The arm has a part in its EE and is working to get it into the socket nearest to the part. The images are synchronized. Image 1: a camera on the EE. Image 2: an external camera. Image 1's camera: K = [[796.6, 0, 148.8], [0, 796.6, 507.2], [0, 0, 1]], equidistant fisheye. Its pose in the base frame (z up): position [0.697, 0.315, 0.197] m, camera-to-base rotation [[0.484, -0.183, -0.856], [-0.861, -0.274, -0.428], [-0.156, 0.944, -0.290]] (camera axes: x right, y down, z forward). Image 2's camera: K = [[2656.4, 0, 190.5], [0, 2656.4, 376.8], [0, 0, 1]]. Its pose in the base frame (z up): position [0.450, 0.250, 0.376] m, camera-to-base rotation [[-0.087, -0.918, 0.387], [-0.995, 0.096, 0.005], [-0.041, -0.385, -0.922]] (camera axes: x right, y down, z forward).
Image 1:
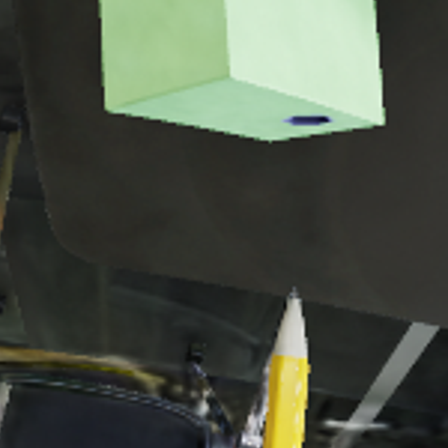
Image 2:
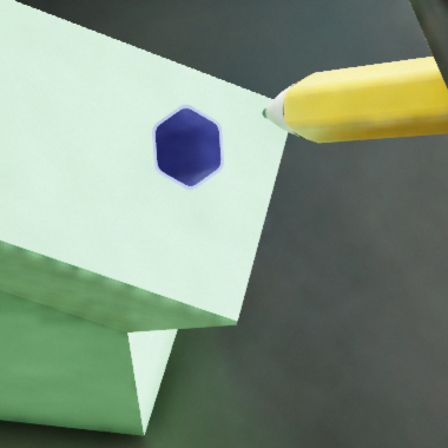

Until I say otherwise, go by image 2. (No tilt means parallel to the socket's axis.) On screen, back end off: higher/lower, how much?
Lower, 3°
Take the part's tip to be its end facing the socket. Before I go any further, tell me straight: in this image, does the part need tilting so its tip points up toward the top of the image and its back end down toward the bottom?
No
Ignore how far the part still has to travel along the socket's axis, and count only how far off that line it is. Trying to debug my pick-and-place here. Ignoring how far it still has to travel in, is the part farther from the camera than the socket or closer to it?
Closer
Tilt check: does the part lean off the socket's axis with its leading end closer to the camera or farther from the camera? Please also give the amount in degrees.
5° farther
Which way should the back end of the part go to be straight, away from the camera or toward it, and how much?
Away from the camera, 5 degrees.
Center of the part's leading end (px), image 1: (295, 286)
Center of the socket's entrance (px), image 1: (308, 120)
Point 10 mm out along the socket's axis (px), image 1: (311, 168)
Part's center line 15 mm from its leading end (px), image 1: (289, 362)
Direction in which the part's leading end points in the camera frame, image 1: [0.05, -0.96, -0.29]
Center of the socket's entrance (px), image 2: (188, 147)
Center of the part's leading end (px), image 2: (264, 113)
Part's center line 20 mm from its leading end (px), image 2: (334, 106)
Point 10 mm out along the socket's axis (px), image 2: (222, 139)
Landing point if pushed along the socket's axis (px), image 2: (146, 141)
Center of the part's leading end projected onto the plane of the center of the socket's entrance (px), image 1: (287, 116)
